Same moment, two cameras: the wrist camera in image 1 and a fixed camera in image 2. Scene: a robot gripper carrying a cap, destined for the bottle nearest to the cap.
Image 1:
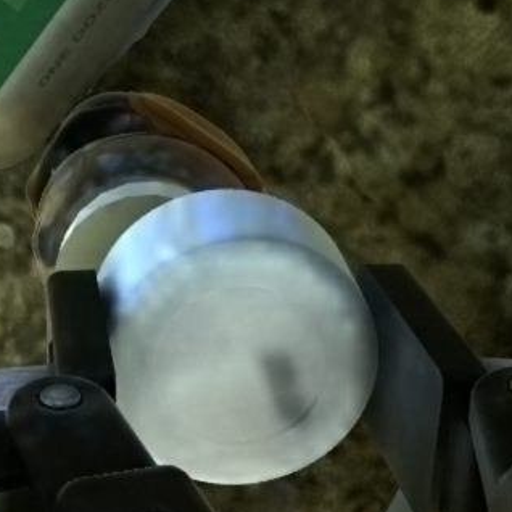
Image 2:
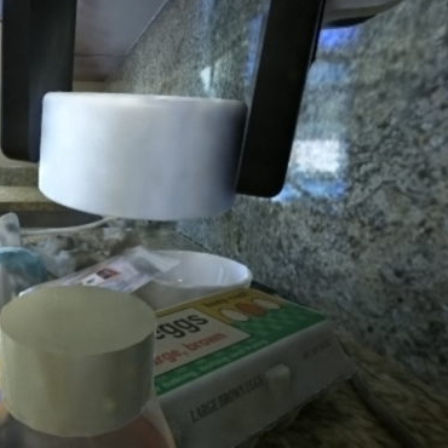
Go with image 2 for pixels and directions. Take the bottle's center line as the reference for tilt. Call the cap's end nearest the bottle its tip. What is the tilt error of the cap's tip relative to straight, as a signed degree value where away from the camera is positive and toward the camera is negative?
+10.2°

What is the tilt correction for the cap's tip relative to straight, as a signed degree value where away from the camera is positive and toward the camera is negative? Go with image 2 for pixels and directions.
-10.2°

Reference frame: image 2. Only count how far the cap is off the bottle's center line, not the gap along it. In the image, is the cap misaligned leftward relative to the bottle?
No

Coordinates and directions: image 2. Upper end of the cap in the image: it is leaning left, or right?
right

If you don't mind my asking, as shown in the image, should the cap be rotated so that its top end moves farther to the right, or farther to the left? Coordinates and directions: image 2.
Its top end should move 2.2° farther to the left.
